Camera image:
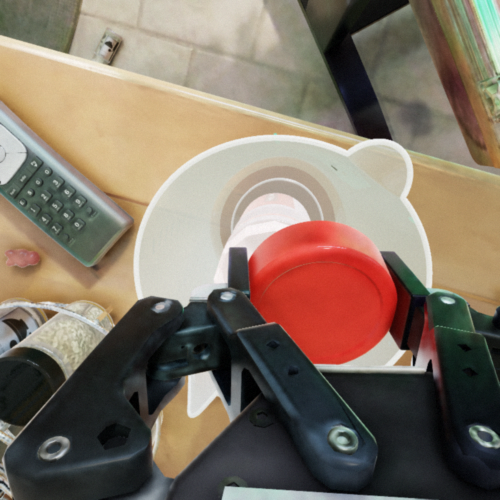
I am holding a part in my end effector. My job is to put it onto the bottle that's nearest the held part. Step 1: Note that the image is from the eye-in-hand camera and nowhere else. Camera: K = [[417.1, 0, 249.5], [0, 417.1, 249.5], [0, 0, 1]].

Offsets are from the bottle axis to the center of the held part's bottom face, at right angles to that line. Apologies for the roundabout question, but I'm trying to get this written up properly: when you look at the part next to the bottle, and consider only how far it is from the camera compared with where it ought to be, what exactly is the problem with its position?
It's too close to the camera
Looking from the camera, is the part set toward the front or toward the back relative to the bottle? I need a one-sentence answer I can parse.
It is set toward the front.
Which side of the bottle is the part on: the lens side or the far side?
the lens side
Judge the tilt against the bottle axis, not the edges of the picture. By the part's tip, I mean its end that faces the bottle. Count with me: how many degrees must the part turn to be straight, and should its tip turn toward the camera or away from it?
16 degrees, away from the camera.
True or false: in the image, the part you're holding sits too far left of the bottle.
False
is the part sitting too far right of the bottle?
yes
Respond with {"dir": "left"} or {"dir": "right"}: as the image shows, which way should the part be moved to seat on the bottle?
{"dir": "left"}
